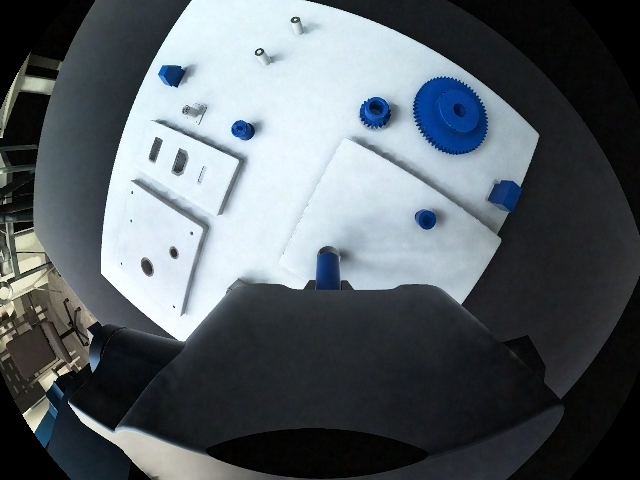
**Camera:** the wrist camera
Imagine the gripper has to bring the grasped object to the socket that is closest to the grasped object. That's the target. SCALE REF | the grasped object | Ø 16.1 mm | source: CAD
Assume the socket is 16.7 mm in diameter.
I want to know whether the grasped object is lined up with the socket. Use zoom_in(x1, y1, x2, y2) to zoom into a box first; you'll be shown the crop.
zoom_in(260, 240, 360, 340)
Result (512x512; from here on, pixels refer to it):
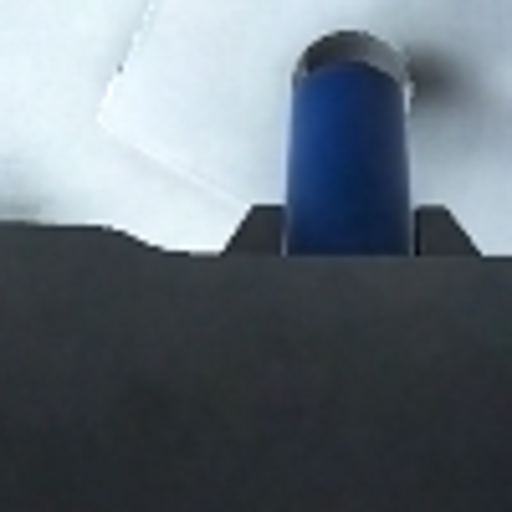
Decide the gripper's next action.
Tilt the grasped object's back end 9.2 degrees left and 19.6 degrees closer to the camera, pivoting on its leading end. Then guide it straight in.
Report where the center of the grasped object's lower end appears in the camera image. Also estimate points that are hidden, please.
(348, 105)
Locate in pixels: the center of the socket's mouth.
(351, 88)
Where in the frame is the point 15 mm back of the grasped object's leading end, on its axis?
(347, 180)
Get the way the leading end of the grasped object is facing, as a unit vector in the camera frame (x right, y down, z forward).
[0.03, -0.57, 0.82]
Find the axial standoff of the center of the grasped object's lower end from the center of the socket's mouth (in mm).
7
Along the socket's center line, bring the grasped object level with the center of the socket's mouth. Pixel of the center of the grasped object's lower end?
(352, 89)
